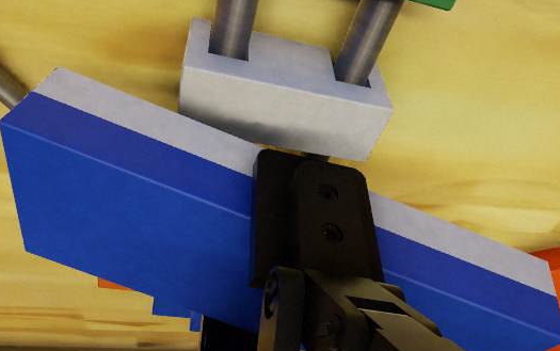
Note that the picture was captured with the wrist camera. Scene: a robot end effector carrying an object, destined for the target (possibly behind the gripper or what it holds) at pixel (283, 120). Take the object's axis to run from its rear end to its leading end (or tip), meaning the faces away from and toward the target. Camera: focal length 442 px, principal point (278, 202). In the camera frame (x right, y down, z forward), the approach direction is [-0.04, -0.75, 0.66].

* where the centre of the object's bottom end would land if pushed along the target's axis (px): (281, 156)
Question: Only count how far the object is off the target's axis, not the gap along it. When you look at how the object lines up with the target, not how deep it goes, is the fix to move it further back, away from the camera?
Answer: No
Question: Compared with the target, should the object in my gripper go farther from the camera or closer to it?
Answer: It should go closer to the camera.
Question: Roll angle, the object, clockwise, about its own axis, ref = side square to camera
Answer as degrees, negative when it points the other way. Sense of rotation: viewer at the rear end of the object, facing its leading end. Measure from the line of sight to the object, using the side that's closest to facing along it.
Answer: 10
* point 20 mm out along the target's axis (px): (286, 156)
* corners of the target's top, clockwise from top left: (180, 66), (395, 107), (366, 162), (174, 132)
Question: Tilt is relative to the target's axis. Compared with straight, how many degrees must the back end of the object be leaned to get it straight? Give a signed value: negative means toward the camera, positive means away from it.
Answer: +3°
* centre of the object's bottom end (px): (285, 224)
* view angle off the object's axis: 50°
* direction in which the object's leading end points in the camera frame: [0.21, -0.71, 0.67]
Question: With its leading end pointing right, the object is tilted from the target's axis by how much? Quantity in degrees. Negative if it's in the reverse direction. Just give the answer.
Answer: 14
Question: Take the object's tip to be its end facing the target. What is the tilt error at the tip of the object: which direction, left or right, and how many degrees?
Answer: Right, 14°
